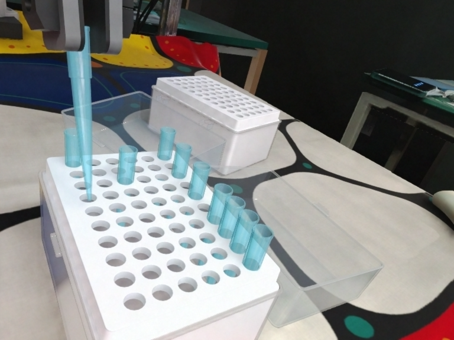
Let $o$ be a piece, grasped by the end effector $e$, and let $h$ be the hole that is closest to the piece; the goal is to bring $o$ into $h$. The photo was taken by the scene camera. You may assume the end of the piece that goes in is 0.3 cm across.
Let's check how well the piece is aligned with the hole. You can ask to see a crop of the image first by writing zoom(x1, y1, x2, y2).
zoom(10, 130, 140, 260)
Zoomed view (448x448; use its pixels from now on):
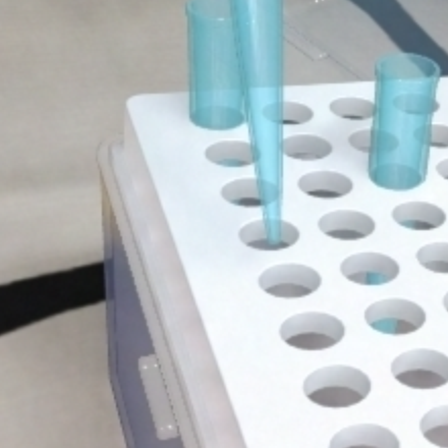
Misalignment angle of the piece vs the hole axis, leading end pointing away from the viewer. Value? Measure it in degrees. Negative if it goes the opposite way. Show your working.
If it were straight, the piece would be seen about 54° from end-on
It's seen about 69° from end-on
Its upper end leans 69 - 54 = 15° away from the viewer, so its leading end points toward the viewer
Answer: -15
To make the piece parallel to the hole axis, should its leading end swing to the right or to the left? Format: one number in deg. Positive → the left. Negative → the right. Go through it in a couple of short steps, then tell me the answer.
Leading end at [274, 241]
20 mm back along its center line: [262, 89]
If it were straight, that would be at [283, 106]
The difference has a component of 22.4 px to the left
At about 8.9 px/mm, that's 22.4 / 8.9 = 2.5 mm
Its upper end leans asin(2.5 / 20) = 7° that way, so its leading end points to the right
Answer: 7
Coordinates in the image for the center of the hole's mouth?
[289, 279]
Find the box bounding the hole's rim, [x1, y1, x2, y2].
[258, 261, 320, 296]
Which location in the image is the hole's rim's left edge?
[258, 278]
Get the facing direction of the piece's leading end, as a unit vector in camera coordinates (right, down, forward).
[-0.05, 0.96, 0.29]
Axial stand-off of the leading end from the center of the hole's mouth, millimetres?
6.8 mm
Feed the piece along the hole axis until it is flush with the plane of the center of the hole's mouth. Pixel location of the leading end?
[271, 283]
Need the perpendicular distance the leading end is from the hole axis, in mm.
2.5
